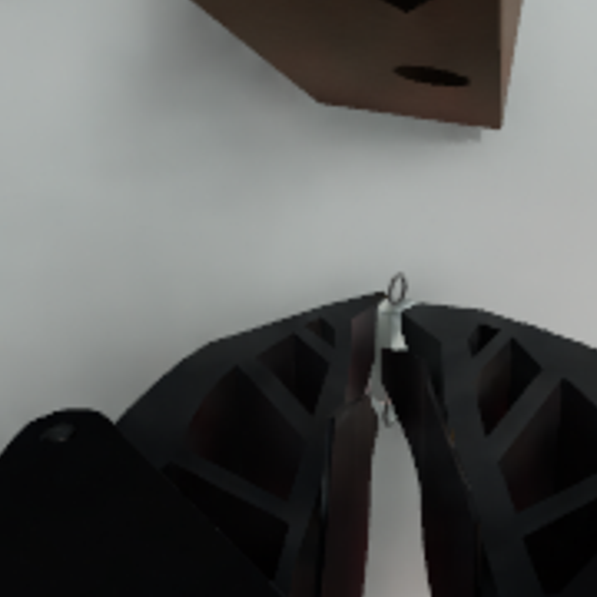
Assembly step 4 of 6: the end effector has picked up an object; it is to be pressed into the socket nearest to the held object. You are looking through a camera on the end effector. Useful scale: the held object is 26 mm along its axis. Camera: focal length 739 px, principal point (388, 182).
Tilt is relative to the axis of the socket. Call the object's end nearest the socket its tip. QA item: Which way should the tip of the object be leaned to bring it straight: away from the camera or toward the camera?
The tip should be leaned 13° away from the camera.

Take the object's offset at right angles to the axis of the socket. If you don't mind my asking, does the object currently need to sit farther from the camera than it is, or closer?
closer

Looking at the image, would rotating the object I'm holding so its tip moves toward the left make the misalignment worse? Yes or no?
Yes

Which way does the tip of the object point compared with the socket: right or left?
Left
